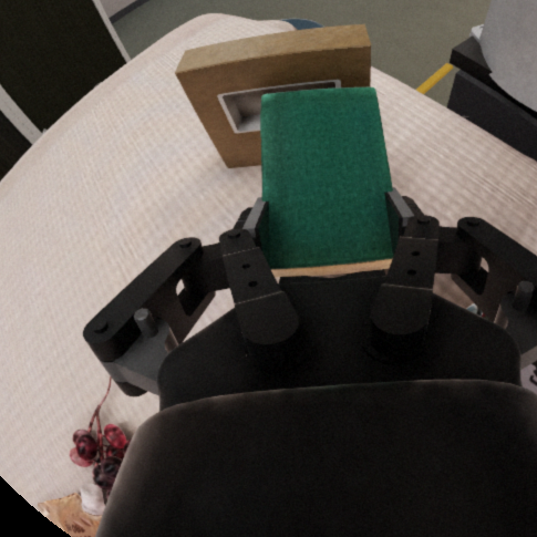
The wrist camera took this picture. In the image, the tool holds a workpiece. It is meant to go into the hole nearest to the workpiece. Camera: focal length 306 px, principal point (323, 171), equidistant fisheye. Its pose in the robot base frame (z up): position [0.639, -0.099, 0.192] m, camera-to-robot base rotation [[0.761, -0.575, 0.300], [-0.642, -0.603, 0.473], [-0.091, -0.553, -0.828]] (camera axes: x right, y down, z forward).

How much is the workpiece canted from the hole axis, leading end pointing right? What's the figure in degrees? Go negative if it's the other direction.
-2
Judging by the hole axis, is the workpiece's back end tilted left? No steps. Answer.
No
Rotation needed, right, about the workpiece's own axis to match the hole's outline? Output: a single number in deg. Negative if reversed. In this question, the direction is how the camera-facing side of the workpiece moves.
-3
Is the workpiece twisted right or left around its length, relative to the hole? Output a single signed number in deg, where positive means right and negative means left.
3
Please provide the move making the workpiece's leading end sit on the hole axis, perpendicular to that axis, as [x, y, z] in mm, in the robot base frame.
[-18.8, 14.6, -3.9]
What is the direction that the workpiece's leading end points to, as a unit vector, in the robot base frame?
[0.59, 0.79, 0.17]
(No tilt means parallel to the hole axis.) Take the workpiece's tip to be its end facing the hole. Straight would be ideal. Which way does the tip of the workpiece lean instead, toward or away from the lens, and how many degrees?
Toward the lens, 9°
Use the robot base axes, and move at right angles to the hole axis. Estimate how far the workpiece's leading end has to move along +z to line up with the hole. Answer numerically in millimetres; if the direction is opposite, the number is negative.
-3.9
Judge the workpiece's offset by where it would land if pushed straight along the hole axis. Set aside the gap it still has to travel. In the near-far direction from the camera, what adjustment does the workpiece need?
Move it farther from the camera.
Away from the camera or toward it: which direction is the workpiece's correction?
Away from the camera.
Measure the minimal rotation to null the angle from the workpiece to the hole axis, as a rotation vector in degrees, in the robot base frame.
[-8, 6, -1]
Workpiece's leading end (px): (319, 103)
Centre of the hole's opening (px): (282, 108)
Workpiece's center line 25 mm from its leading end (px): (321, 138)
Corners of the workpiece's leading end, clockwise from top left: (261, 92), (374, 84), (369, 114), (270, 121)
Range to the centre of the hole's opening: 19.5 cm
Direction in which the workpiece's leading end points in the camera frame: [-0.07, -0.91, 0.41]
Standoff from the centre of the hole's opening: 3.5 mm
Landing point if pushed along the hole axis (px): (318, 99)
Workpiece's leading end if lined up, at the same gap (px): (281, 112)
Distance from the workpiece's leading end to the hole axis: 24.2 mm
